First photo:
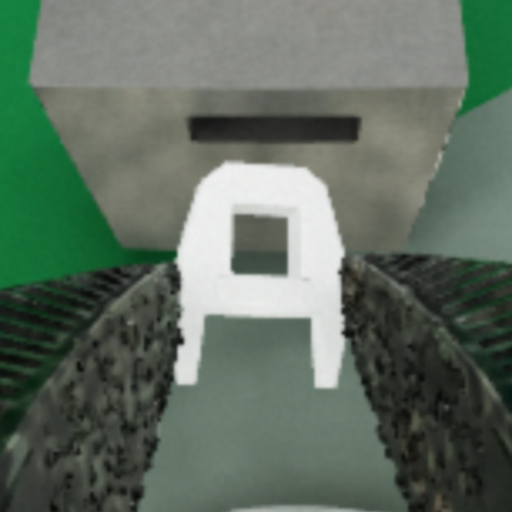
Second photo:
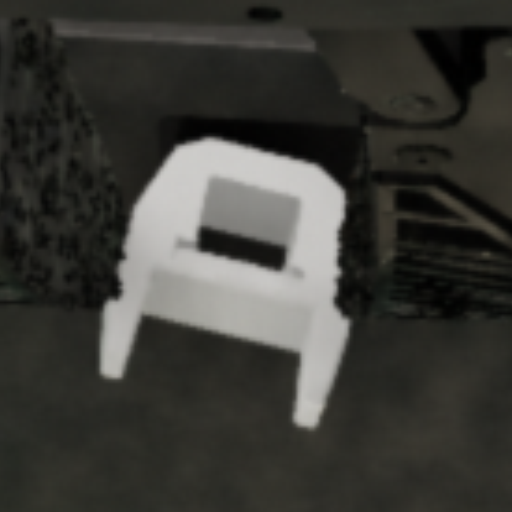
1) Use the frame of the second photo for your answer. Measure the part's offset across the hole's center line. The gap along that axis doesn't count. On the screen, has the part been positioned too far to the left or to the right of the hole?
It has been positioned too far to the left.

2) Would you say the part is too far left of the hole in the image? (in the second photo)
Yes

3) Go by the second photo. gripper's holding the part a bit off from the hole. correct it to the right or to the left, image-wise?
to the right

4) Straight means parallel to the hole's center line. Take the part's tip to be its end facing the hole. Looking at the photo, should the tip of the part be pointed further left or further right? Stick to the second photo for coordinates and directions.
It should be pointed further right.

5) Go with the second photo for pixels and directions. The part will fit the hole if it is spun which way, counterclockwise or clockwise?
counterclockwise

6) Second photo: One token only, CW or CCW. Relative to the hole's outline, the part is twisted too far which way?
CW

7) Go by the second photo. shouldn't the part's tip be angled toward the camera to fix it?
no

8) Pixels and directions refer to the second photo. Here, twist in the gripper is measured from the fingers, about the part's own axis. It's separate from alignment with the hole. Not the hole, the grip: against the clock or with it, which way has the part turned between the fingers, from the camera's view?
with

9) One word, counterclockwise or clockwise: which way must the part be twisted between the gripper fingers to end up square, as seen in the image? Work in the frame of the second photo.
counterclockwise

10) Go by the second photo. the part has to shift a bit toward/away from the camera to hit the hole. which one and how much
away, 3.4 mm

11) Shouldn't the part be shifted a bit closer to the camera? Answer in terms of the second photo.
No
